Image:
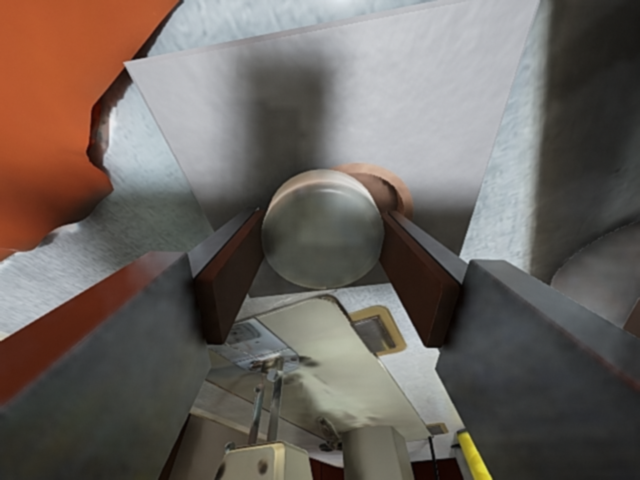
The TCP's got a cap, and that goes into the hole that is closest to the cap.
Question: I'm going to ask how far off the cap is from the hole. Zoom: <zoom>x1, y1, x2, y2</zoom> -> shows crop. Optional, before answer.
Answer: <zoom>190, 0, 490, 300</zoom>
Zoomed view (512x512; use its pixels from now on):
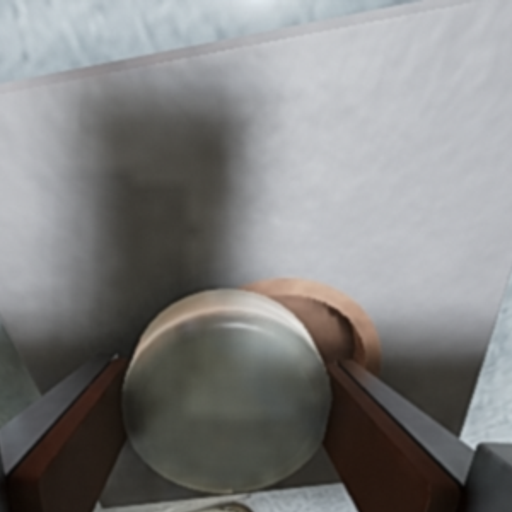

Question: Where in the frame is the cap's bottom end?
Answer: (225, 378)

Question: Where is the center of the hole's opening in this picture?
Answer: (275, 379)

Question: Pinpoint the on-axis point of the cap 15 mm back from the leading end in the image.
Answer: (227, 416)

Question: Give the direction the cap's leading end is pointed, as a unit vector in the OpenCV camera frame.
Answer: [-0.02, -0.55, 0.83]

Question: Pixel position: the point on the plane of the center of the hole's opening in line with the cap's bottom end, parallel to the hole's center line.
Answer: (224, 368)

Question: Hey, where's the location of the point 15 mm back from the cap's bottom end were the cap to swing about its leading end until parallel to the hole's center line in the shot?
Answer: (227, 421)

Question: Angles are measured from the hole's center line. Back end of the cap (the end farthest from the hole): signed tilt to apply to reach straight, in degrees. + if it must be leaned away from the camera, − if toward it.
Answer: 5°

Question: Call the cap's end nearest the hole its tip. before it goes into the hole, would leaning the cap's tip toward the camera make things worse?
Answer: no

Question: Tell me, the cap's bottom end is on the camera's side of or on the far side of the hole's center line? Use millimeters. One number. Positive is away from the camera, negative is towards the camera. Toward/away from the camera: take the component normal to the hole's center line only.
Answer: -5

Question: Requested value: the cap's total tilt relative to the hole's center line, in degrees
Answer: 5 deg
